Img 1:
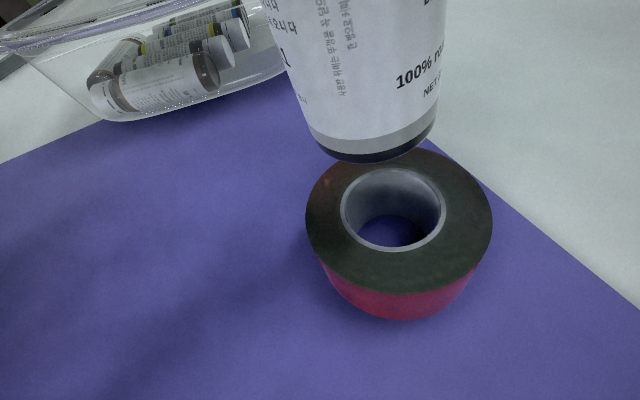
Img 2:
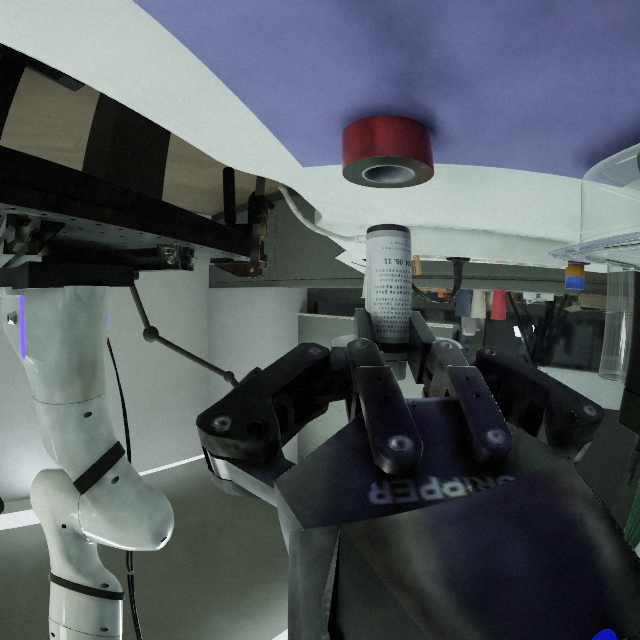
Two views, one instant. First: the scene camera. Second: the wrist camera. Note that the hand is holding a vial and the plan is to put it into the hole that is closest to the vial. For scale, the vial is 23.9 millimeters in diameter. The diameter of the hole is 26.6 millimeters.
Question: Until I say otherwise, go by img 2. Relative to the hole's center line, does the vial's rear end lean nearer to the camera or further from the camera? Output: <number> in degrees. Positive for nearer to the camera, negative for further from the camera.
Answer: 5

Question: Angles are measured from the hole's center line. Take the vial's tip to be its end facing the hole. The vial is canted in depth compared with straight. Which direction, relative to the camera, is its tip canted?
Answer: Away from the camera

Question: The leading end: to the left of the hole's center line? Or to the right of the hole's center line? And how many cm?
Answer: 0.0 cm

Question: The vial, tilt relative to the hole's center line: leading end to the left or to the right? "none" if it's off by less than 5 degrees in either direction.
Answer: none

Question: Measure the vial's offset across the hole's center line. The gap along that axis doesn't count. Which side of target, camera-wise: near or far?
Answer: Near.

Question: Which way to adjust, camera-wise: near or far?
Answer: Far.

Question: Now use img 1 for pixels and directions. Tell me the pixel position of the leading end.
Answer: [371, 122]

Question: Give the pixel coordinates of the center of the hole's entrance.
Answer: [390, 205]

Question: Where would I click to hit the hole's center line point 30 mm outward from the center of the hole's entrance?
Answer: [391, 122]

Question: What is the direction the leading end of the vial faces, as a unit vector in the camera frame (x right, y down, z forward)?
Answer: [0.27, 0.55, 0.79]

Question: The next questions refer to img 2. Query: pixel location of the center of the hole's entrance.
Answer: [388, 174]

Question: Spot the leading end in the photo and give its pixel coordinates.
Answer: [388, 229]

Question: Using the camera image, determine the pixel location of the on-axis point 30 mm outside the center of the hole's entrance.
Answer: [389, 225]

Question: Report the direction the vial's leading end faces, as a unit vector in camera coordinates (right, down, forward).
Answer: [0.03, -1.00, -0.01]

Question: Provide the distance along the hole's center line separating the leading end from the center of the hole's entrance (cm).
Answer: 3.3

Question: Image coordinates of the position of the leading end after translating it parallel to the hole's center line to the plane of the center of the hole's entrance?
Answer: [387, 171]

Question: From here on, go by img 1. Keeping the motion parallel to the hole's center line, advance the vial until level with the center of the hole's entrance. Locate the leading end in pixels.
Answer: [376, 213]

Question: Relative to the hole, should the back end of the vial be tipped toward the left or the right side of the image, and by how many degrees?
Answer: Toward the right side, 4 degrees

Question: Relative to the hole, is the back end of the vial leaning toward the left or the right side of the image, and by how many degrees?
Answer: Toward the left side, 4 degrees
